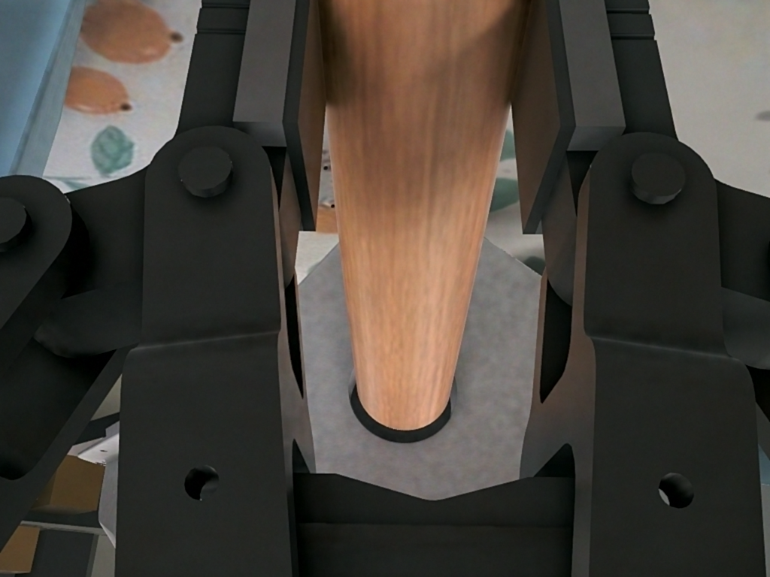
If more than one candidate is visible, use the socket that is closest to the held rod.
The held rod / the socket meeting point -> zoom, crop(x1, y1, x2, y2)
crop(210, 140, 590, 520)
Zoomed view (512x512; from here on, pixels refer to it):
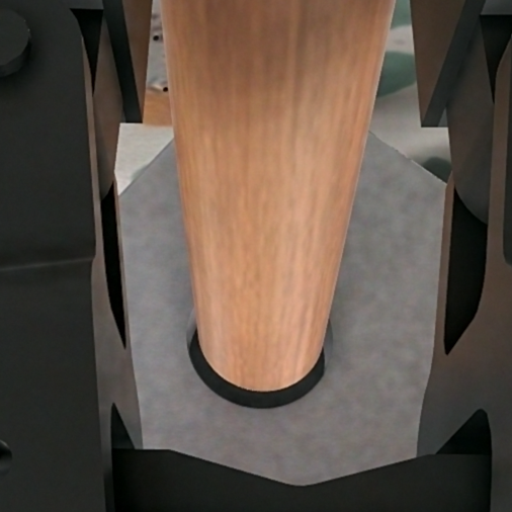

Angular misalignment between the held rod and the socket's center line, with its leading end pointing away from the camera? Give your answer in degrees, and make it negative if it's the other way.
-7

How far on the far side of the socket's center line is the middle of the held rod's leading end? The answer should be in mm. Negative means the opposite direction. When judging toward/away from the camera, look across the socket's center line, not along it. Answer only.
0
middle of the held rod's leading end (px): [260, 332]
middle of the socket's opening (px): [259, 336]
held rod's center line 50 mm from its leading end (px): [267, 203]
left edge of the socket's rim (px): [187, 325]
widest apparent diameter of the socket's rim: 147 px
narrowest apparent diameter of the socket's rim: 139 px
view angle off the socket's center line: 17°
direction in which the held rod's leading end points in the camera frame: [0.00, 0.53, 0.85]
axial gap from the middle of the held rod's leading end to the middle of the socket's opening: 4 mm
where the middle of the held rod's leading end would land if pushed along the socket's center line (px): [260, 337]
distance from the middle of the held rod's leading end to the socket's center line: 0 mm
